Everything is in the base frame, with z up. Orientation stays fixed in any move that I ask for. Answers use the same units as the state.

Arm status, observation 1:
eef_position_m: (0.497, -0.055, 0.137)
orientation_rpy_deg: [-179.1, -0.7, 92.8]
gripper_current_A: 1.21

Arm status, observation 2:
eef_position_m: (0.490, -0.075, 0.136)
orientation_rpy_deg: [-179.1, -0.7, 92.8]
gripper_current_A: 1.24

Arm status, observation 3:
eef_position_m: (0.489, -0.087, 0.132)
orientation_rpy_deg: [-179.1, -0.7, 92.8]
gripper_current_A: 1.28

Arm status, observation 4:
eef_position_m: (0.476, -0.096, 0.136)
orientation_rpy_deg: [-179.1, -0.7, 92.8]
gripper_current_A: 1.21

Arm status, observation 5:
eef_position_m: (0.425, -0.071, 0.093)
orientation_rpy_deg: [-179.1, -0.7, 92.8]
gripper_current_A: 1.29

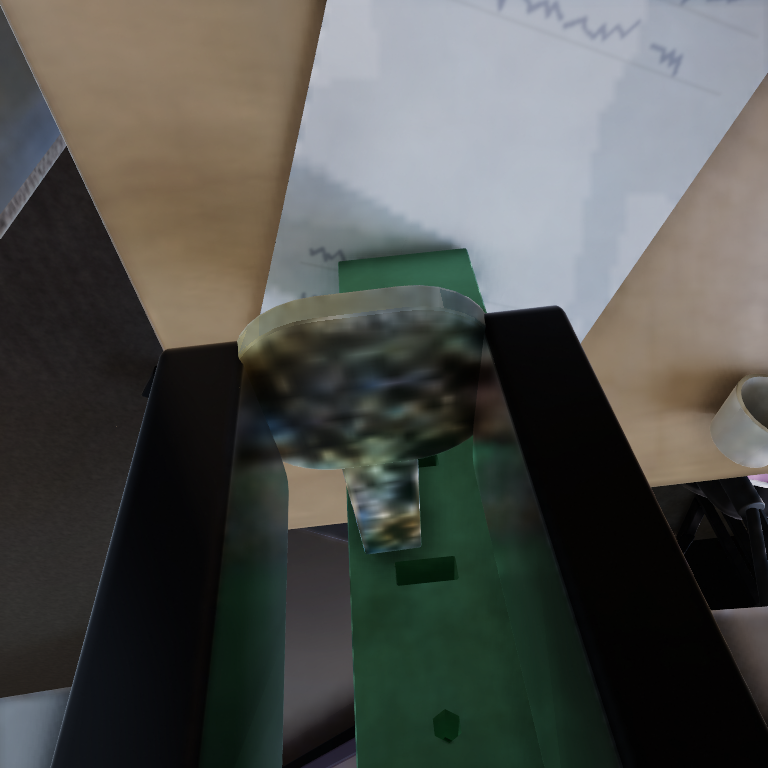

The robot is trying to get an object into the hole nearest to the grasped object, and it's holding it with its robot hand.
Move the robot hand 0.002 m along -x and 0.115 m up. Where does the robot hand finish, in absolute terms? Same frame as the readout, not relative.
(0.423, -0.071, 0.208)
